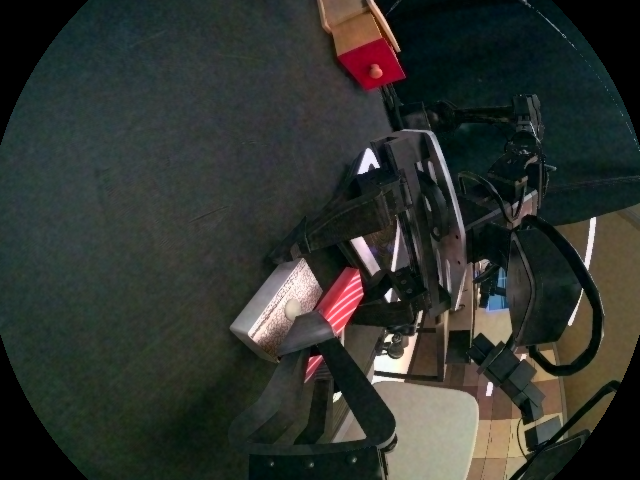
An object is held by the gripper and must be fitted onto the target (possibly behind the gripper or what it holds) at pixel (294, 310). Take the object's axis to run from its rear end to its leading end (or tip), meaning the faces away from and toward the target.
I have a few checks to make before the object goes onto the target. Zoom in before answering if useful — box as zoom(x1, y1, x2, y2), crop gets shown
zoom(220, 270, 380, 430)
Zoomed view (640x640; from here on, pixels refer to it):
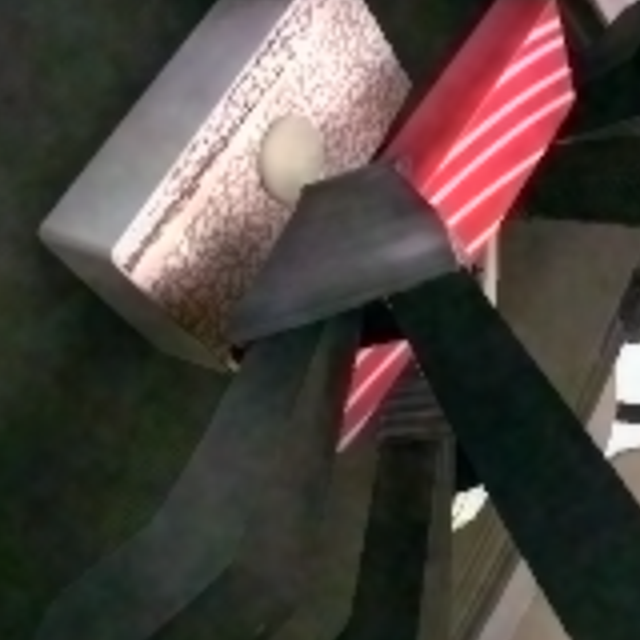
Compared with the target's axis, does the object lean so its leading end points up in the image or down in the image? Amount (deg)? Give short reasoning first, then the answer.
Leading end at (406, 198)
10 mm back along its center line: (461, 217)
If it were straight, that would be at (461, 204)
The difference has a component of 13.4 px down in the image
At about 6.6 px/mm, that's 13.4 / 6.6 = 2.0 mm
Its rear end leans asin(2.0 / 10) = 12° that way, so its leading end points up in the image
Final answer: Up, 12°
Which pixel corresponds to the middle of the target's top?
(297, 160)
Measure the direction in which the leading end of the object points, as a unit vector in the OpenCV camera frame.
[-0.81, -0.10, 0.58]
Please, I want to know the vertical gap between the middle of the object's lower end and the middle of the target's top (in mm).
22.0 mm
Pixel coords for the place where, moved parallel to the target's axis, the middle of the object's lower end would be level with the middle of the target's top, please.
(299, 186)
